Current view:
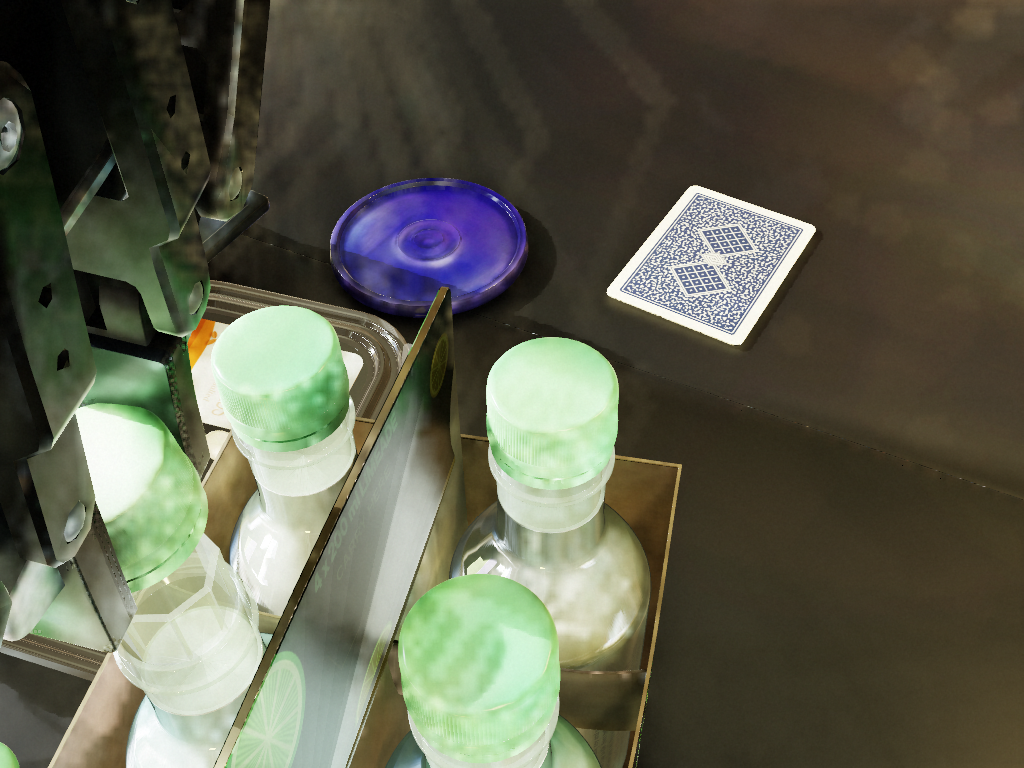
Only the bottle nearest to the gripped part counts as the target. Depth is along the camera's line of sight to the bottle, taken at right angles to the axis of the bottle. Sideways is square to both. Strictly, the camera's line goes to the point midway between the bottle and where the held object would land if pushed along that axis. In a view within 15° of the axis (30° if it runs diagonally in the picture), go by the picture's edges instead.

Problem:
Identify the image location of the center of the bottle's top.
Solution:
[158, 570]
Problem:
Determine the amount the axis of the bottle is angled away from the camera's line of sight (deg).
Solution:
37°
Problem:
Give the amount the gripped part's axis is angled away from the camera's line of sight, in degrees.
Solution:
41°
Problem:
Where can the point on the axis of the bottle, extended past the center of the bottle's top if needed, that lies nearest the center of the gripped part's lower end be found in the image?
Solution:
[141, 535]
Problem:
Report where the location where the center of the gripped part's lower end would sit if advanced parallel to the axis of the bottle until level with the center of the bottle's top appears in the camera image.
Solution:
[150, 561]
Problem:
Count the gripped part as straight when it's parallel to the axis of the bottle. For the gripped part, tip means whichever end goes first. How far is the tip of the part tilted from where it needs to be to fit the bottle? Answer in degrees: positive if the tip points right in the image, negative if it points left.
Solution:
+6°
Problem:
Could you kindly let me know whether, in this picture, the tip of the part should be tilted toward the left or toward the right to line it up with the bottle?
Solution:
The tip should be tilted toward the left.
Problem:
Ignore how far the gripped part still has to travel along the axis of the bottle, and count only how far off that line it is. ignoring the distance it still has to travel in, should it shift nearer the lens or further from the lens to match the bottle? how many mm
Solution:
nearer the lens, 2.5 mm
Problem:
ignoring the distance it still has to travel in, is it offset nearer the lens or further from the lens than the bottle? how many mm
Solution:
further from the lens, 2.5 mm
